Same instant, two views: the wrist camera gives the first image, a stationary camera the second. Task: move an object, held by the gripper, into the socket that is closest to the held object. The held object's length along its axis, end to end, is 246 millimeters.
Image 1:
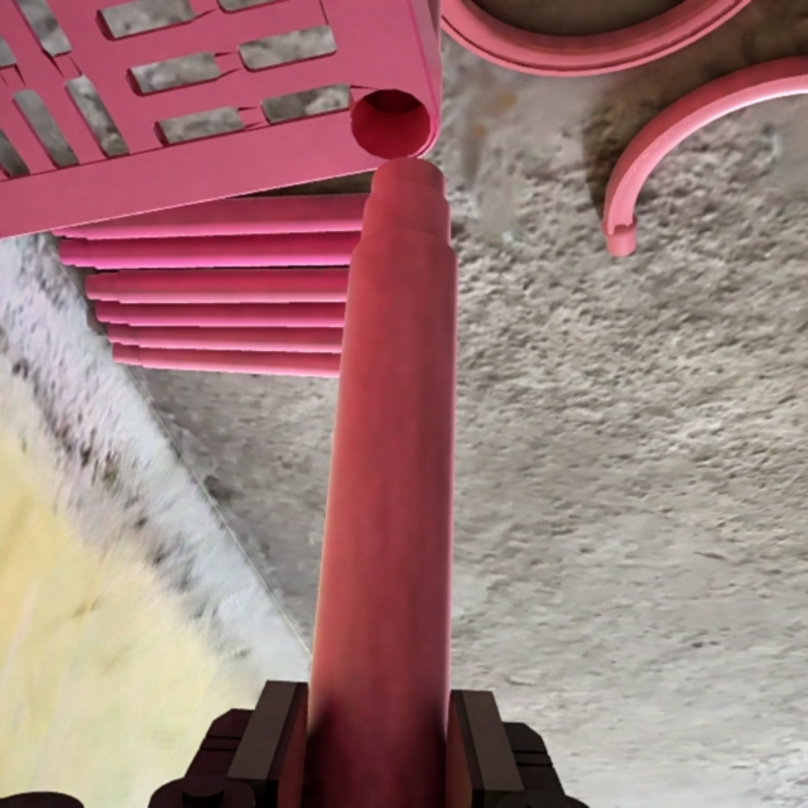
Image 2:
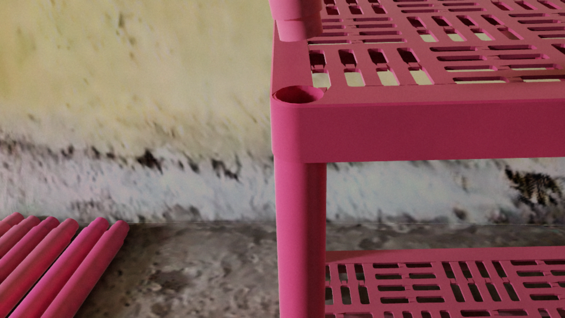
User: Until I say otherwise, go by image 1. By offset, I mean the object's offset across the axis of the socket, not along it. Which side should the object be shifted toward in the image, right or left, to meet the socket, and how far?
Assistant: Left, 5.8 mm

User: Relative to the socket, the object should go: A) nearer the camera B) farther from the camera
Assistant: B

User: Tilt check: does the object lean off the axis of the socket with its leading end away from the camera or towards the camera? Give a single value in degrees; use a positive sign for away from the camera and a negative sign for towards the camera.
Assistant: -9.8

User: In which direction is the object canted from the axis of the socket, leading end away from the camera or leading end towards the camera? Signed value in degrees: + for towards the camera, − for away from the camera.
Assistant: 9.8
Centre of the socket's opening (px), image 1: [390, 124]
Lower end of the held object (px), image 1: [409, 184]
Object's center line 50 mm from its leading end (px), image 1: [399, 357]
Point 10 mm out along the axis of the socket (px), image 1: [388, 147]
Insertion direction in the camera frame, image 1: [0.04, -0.77, 0.64]
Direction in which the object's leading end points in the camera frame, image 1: [0.05, -0.87, 0.49]
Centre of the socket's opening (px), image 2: [299, 94]
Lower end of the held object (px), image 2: [301, 34]
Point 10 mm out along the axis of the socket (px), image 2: [299, 72]
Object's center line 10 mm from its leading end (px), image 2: [296, 10]
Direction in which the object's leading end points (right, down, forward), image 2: [0.19, 0.89, 0.42]
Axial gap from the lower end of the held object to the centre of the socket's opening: 28.5 mm
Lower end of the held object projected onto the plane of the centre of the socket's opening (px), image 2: [302, 100]
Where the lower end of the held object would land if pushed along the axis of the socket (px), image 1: [413, 117]

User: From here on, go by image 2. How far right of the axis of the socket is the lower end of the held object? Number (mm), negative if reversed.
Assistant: 1.1

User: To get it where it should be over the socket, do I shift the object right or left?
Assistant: left
